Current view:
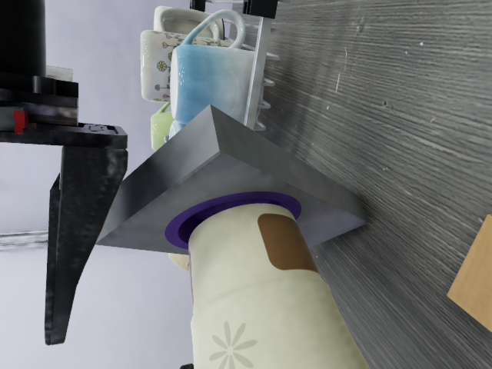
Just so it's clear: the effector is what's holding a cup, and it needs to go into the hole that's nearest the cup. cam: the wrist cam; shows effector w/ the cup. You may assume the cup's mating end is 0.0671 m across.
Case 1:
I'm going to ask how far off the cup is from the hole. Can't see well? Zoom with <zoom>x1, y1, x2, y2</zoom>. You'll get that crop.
<zoom>60, 69, 360, 369</zoom>
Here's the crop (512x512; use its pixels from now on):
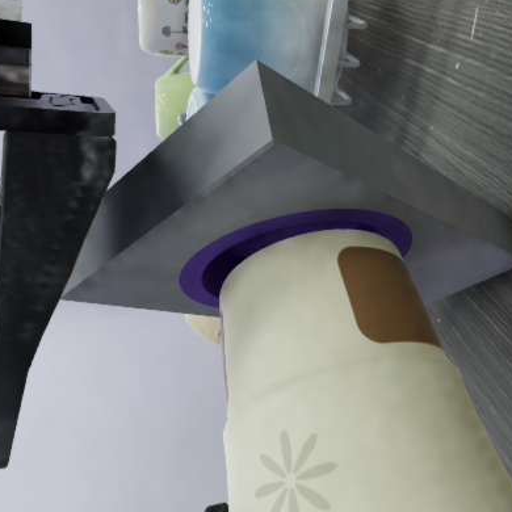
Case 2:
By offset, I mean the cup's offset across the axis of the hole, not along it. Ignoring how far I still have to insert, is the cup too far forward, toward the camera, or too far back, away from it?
It's too far forward.
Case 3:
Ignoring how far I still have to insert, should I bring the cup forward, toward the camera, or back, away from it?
I should bring it back.
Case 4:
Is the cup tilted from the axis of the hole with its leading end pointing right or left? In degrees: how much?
Left, 1 degree
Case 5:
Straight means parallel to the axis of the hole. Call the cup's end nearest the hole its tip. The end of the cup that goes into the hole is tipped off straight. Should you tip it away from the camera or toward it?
toward
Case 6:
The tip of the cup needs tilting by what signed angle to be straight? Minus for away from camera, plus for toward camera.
+8°
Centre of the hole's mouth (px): [299, 267]
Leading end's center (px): [312, 278]
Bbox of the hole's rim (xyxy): [201, 220, 392, 303]
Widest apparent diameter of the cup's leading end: 179 px
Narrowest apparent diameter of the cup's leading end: 86 px
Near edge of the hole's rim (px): [289, 225]
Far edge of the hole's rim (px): [306, 297]
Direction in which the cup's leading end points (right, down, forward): [-0.21, -0.77, 0.60]
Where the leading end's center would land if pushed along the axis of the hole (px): [308, 258]
